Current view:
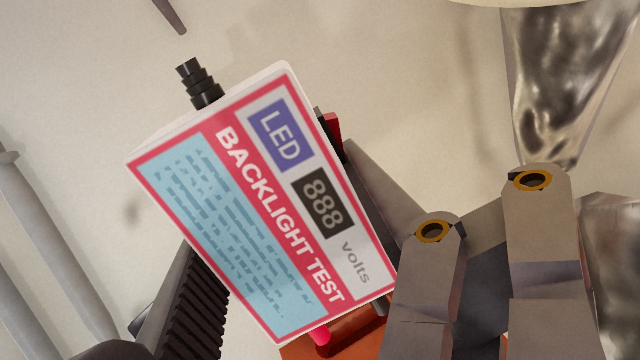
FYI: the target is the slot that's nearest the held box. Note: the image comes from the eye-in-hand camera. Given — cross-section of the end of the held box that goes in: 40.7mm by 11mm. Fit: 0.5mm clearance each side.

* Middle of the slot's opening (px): [356, 325]
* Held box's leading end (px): [352, 323]
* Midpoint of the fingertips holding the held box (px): [281, 198]
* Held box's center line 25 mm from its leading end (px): [327, 284]
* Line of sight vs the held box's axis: 45 degrees
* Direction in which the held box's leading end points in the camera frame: [0.46, 0.79, 0.39]
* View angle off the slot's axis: 25 degrees
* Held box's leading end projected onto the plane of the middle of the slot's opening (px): [355, 325]
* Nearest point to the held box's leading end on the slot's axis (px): [354, 323]
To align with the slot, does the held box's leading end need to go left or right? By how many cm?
0.0 cm
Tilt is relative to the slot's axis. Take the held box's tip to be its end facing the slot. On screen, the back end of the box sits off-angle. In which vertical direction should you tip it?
Down
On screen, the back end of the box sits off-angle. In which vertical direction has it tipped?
Up
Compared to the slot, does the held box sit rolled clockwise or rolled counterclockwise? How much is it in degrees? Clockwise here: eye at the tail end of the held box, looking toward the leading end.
9 degrees clockwise
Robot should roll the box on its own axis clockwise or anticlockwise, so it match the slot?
anticlockwise
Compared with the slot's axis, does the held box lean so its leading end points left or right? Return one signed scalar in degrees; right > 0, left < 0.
+9
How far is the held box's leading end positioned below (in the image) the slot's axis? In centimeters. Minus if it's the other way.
0.0
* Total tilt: 20 degrees
